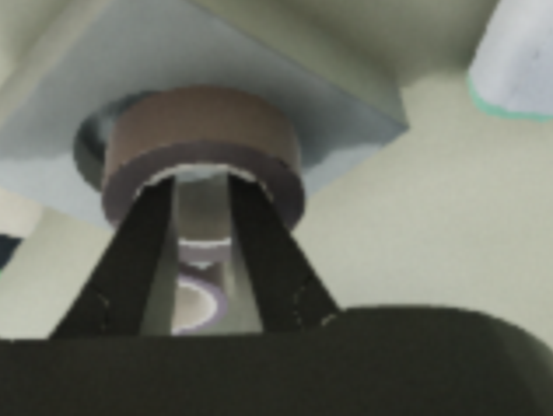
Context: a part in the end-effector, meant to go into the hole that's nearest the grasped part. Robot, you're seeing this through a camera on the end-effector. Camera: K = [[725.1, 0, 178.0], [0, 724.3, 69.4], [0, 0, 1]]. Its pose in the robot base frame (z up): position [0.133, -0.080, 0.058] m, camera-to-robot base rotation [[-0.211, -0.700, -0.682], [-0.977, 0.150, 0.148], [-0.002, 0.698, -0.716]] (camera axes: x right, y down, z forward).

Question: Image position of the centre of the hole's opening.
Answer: (169, 157)
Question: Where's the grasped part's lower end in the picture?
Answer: (202, 151)
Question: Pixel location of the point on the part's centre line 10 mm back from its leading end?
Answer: (203, 188)
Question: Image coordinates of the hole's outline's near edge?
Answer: (166, 90)
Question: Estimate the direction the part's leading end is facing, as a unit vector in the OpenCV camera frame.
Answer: [0.02, -0.69, 0.73]
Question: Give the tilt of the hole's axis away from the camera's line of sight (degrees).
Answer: 51.2
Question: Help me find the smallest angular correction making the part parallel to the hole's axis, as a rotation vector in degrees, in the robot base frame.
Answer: [1, -1, 0]
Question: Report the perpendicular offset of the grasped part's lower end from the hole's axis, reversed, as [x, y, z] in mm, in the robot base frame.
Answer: [-1.9, 7.9, 0.0]
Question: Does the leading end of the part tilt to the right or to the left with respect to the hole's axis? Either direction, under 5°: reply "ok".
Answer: ok
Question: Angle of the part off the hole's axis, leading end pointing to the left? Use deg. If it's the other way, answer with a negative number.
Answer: -0.8
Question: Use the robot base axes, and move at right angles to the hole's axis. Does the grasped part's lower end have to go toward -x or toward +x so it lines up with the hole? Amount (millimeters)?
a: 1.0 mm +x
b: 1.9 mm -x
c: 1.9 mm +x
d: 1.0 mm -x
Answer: b
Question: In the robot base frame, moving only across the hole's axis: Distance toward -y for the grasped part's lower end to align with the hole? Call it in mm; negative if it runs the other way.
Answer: -7.9
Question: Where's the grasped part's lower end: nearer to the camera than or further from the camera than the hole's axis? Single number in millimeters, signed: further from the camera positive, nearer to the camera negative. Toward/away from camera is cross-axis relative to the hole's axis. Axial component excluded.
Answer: -3.5
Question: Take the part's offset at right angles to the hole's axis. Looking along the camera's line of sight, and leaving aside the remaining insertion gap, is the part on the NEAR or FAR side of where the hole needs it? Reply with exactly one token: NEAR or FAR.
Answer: NEAR
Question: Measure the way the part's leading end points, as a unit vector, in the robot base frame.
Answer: [-0.02, -0.01, -1.00]
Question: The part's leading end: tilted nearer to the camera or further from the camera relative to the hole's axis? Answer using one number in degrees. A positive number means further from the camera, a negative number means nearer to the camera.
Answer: +1.1
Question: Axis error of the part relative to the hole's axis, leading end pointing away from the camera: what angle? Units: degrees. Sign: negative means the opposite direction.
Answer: +1.1
